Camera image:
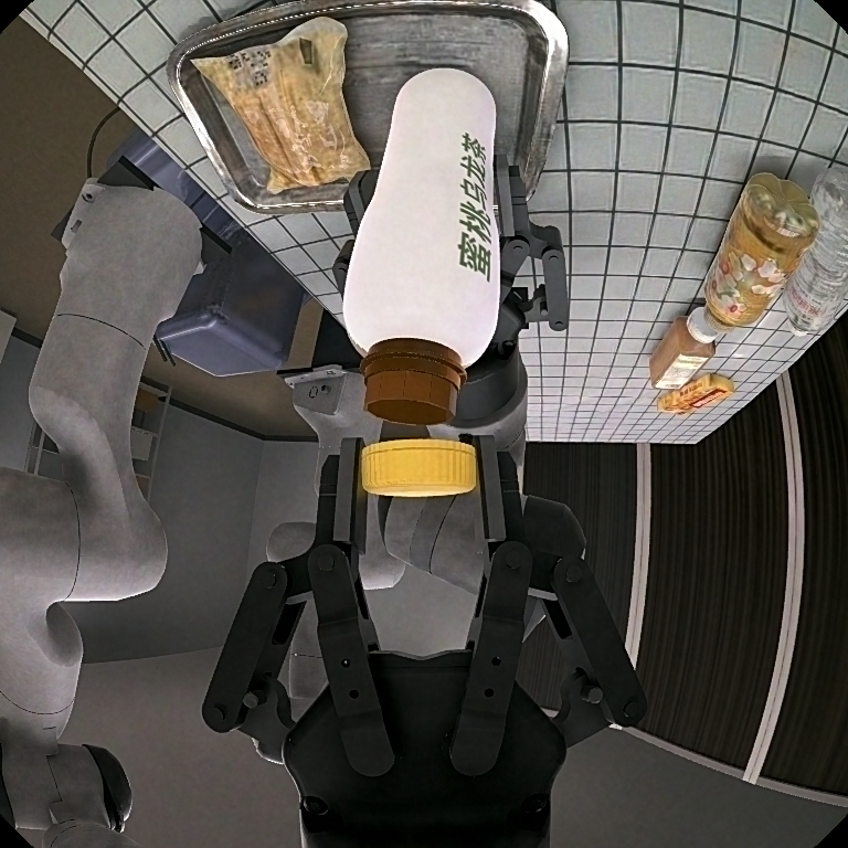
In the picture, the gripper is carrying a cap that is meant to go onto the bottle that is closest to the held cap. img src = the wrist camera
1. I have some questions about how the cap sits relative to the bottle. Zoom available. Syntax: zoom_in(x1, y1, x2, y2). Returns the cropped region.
zoom_in(270, 320, 520, 570)
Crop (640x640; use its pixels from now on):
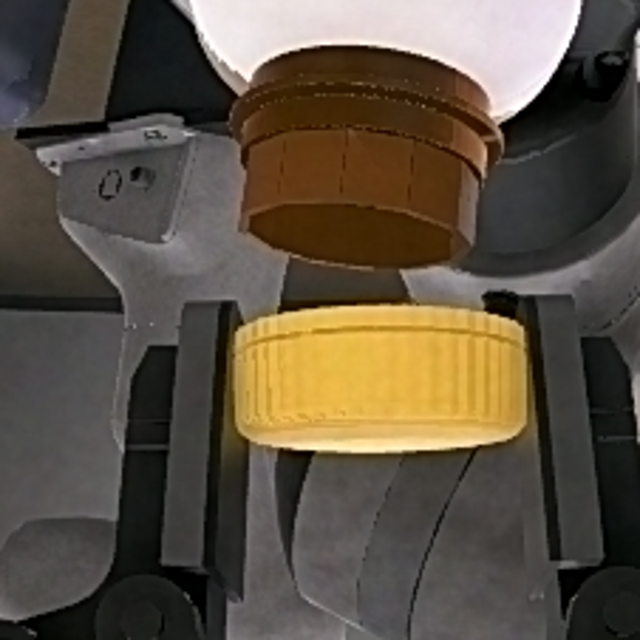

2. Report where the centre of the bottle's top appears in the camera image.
(353, 239)

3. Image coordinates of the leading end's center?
(380, 337)

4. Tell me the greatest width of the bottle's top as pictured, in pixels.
235

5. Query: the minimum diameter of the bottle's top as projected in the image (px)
65

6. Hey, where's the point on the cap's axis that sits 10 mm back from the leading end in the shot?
(380, 410)

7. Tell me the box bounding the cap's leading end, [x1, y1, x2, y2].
[233, 303, 526, 363]

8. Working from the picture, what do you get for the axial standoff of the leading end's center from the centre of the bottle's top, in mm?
14.7

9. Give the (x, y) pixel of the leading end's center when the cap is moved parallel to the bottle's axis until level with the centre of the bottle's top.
(390, 234)

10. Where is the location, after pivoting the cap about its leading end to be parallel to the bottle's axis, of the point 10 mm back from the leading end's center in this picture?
(372, 410)

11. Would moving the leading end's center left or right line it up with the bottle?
left

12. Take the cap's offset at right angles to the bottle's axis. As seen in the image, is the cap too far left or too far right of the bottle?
Too far right

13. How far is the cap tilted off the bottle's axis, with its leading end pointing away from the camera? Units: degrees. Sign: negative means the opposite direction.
1

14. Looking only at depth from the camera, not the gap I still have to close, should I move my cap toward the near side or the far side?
Toward the far side.

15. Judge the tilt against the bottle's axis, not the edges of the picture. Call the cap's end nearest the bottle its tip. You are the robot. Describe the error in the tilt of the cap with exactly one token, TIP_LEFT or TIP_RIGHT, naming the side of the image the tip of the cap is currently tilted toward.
TIP_LEFT

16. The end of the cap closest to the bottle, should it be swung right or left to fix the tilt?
It should be swung right.
